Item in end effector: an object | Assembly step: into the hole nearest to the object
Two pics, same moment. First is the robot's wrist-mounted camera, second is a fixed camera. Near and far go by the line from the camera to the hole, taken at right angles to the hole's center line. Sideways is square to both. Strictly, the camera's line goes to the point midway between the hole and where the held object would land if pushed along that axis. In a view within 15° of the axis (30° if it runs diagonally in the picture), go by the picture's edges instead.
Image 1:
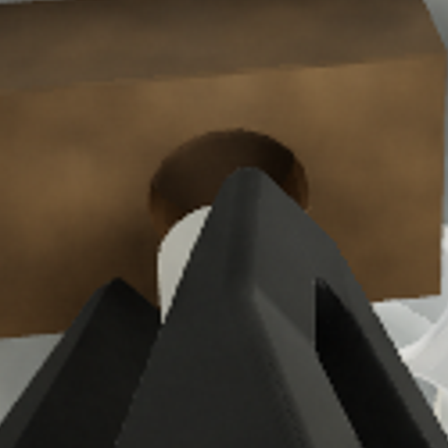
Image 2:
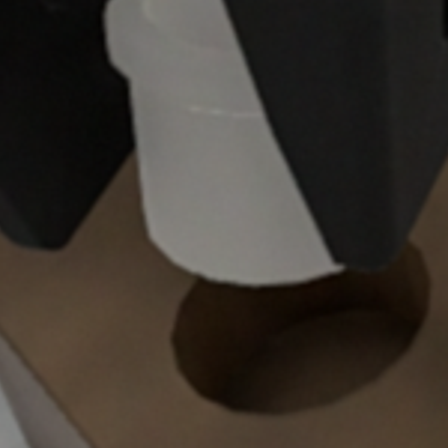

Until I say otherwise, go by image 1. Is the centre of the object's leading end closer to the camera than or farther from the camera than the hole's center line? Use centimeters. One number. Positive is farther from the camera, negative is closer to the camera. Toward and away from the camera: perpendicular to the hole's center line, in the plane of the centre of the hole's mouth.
0.03
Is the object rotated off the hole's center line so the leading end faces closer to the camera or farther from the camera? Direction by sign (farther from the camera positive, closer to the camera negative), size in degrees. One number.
-13
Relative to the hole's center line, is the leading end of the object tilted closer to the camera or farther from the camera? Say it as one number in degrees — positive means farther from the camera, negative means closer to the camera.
-13
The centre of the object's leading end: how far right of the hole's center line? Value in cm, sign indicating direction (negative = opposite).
-0.03
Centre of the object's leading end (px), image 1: (235, 250)
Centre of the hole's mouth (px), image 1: (228, 198)
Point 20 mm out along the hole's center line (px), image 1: (248, 306)
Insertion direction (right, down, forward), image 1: [-0.11, -0.47, 0.87]
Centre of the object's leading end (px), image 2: (276, 209)
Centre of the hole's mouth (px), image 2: (302, 309)
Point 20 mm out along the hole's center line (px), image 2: (232, 93)
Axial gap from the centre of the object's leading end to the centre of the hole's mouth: 0.96 cm
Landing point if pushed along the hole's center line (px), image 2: (308, 308)
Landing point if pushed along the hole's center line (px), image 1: (226, 201)
